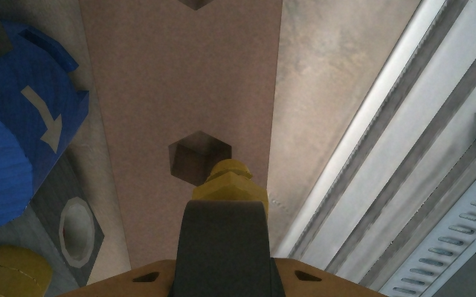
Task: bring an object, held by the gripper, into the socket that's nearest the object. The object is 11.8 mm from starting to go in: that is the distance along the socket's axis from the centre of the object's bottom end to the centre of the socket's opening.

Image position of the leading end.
(230, 173)
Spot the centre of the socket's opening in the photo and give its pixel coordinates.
(200, 160)
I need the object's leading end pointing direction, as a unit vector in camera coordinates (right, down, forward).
[-0.01, -0.45, 0.89]
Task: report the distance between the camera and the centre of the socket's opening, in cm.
15.5 cm
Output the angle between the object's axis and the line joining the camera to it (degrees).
31°
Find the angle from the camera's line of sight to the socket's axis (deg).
35°
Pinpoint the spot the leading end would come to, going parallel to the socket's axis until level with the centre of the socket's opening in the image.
(230, 156)
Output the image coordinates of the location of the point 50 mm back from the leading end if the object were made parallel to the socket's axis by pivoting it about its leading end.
(230, 284)
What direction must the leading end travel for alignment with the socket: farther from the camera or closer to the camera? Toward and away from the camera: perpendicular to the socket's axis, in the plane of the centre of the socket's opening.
Farther
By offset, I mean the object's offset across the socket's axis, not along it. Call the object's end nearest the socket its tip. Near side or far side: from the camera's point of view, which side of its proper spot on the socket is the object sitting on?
Near side
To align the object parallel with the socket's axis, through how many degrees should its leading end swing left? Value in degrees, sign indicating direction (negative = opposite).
1
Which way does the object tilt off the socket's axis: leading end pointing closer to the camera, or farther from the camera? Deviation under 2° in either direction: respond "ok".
Farther
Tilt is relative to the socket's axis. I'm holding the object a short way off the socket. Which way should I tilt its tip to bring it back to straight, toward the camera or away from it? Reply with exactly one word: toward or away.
toward
